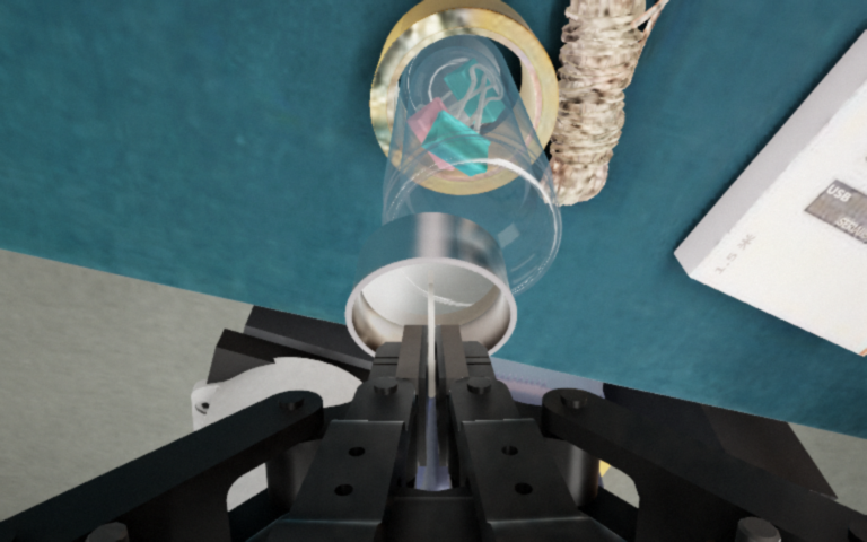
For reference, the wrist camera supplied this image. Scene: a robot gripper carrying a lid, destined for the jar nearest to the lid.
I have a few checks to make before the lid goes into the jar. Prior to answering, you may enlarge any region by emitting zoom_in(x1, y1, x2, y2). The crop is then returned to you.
zoom_in(240, 40, 680, 480)
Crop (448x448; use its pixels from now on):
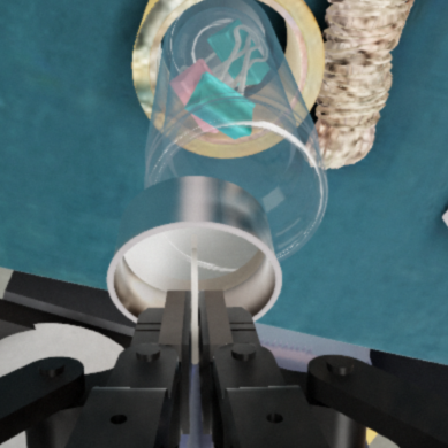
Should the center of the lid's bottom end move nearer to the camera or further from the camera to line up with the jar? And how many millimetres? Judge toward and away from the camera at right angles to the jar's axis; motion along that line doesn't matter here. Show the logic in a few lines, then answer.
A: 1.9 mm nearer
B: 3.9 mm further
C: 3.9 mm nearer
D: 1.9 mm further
Leading end at [194, 234], jar at [236, 202]
Gap along the axis ≈ 14.7 mm
Pushed straight in, it lands at [194, 209]
Its miss has a component of 4.8 px further from the camera
Scale that way ≈ 2.52 px/mm
Offset = 4.8 / 2.52 = 1.9 mm
So: A
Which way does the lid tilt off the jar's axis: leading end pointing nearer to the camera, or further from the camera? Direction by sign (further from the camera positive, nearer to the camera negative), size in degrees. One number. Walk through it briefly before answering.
Leading end at [194, 234]
30 mm back along its center line: [194, 309]
If it were straight, that would be at [193, 296]
The difference has a component of 13.9 px further from the camera
At about 2.73 px/mm, that's 13.9 / 2.73 = 5.1 mm
Its rear end leans asin(5.1 / 30) = 10° that way, so its leading end points nearer to the camera
So: -10
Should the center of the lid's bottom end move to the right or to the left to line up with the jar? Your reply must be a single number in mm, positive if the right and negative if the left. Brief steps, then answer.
Leading end at [194, 234], jar at [236, 202]
Gap along the axis ≈ 14.7 mm
Pushed straight in, it lands at [194, 209]
Its miss has a component of 42.8 px to the left
Scale that way ≈ 2.96 px/mm
Offset = 42.8 / 2.96 = 14.5 mm
So: 14.5
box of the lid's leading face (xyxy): [119, 175, 269, 283]
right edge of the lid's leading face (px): [269, 230]
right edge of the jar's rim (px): [318, 198]
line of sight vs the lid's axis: 44°
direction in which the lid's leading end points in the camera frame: [-0.01, -0.70, 0.72]
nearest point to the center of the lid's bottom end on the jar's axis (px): [239, 227]
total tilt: 10°
